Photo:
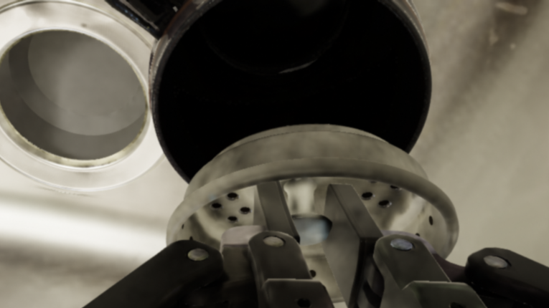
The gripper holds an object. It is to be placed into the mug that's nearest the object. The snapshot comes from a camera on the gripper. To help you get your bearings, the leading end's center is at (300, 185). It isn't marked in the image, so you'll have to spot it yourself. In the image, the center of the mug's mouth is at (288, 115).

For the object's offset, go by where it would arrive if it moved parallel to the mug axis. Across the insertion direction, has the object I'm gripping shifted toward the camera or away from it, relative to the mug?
It has shifted away from the camera.

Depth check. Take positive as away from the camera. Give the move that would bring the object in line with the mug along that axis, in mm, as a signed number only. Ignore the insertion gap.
-20.1

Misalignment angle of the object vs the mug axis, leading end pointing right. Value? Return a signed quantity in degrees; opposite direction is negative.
4

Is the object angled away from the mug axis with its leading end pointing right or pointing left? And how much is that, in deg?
Right, 4°

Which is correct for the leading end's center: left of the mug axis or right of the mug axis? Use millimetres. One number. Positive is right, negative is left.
0.1

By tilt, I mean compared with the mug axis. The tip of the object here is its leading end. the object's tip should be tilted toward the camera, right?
no

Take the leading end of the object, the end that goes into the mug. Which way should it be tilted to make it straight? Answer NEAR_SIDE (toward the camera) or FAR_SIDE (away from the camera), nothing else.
FAR_SIDE

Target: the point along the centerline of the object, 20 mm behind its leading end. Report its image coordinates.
(304, 241)

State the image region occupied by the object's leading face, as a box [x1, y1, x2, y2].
[200, 119, 406, 234]

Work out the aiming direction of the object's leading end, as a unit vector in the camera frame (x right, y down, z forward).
[0.05, -0.85, 0.53]

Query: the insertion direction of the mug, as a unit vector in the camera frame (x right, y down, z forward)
[0.06, -0.66, 0.75]

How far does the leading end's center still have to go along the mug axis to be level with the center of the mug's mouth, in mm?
10.3 mm

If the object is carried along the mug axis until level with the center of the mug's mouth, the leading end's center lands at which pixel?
(297, 166)
